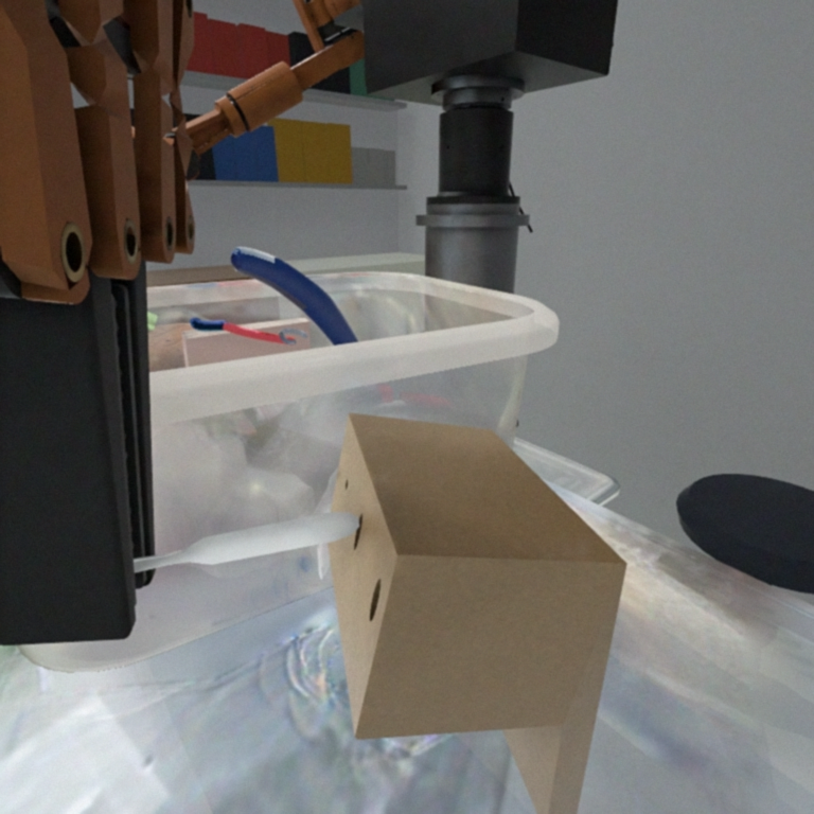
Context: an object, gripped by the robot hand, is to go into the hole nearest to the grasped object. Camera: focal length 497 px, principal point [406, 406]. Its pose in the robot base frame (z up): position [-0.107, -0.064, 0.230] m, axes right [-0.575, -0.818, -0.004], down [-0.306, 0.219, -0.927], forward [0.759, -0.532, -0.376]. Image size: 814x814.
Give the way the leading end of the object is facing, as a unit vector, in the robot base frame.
[-0.40, -0.91, 0.09]

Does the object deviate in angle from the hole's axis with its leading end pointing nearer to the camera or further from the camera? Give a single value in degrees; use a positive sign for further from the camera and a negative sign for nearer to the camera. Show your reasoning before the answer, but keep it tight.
If it were straight, the object would be seen about 78° from end-on
It's seen about 89° from end-on
Its back end leans 89 - 78 = 11° further from the camera, so its leading end points nearer to the camera
So: -11

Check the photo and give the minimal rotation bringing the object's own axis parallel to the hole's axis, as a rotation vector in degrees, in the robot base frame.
[17, -7, 1]

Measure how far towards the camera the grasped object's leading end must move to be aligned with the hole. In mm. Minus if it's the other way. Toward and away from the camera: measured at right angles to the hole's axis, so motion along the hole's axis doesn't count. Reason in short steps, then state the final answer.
Leading end at [358, 521], hole at [358, 532]
Gap along the axis ≈ 0.5 mm
Pushed straight in, it lands at [360, 521]
Its miss has a component of 2.0 px nearer to the camera
Scale that way ≈ 1.0 px/mm
Offset = 2.0 / 1.0 = 2.0 mm
So: -2.0

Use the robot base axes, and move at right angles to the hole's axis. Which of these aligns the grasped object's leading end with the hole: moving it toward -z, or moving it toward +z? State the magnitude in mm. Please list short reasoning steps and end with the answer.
Move toward the bottom of the picture ≈ 2.2 mm, along [-0.45, 0.38, -0.81]
Move further from the camera ≈ 2.0 mm, along [0.81, -0.20, -0.55]
z: 2.2 × -0.81 + 2.0 × -0.55 = -2.9 mm
So: -z, 2.9 mm

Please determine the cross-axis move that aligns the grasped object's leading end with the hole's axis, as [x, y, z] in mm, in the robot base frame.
[0.6, 0.4, -2.8]

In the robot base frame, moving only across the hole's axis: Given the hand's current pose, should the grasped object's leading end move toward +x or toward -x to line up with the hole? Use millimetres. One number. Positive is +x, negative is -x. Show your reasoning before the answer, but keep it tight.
Move toward the bottom of the picture ≈ 2.2 mm, along [-0.45, 0.38, -0.81]
Move further from the camera ≈ 2.0 mm, along [0.81, -0.20, -0.55]
x: 2.2 × -0.45 + 2.0 × 0.81 = 0.6 mm
So: +0.6
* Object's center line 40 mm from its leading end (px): [161, 560]
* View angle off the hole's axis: 78 deg
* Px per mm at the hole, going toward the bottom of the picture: 4.8
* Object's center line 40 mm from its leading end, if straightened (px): [152, 510]
